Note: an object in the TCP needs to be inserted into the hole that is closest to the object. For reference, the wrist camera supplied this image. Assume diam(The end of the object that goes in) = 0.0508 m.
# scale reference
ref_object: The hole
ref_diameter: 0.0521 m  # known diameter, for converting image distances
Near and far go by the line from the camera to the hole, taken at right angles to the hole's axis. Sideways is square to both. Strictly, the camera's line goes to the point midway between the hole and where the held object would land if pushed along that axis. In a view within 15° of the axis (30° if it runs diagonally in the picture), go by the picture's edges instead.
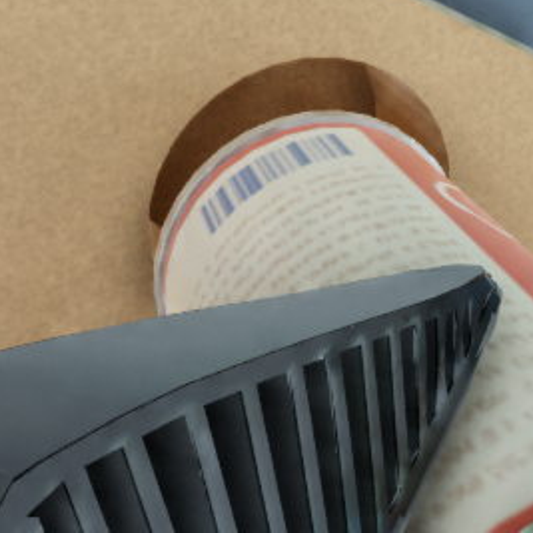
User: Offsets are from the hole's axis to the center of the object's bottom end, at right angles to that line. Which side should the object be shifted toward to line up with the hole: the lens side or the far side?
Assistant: the lens side
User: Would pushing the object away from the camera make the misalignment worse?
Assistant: Yes
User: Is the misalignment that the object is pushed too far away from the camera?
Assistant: Yes
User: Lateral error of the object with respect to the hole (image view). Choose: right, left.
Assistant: Left
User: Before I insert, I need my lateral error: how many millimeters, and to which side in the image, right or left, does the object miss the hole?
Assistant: 4.1 mm, left
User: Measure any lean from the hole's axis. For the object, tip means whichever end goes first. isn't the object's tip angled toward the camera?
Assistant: no
